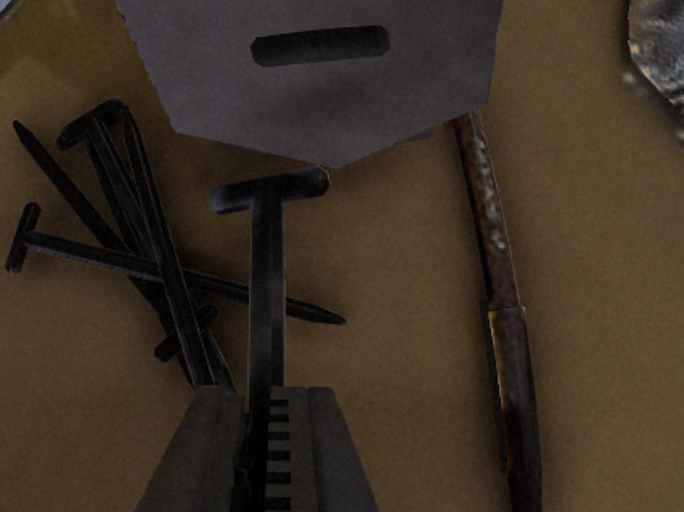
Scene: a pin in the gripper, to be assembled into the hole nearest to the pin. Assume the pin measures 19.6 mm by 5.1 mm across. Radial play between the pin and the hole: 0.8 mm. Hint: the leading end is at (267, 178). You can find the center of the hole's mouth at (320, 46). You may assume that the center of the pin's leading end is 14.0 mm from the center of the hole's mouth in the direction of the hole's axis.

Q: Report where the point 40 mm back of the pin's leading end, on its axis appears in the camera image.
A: (265, 430)
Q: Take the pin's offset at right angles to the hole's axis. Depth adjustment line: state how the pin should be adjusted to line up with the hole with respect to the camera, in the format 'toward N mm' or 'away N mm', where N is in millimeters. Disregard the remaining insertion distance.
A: toward 15.4 mm
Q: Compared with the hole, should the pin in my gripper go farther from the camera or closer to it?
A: It should go closer to the camera.
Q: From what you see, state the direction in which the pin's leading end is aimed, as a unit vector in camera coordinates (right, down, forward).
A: [0.02, -0.94, 0.35]
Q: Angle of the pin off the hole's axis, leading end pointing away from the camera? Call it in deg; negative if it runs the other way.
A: -2
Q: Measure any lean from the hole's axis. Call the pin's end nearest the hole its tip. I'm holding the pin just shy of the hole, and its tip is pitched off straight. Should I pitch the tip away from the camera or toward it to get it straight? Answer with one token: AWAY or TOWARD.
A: AWAY
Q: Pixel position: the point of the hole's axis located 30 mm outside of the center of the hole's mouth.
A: (334, 204)
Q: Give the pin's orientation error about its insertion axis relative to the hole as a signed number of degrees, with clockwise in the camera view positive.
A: -11°
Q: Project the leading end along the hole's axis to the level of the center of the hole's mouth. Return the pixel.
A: (267, 115)
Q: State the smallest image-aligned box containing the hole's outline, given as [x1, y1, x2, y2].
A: [249, 25, 390, 66]
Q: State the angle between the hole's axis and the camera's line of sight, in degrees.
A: 40°
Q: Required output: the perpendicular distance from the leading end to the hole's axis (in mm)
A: 17.9 mm
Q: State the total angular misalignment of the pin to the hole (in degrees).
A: 2°
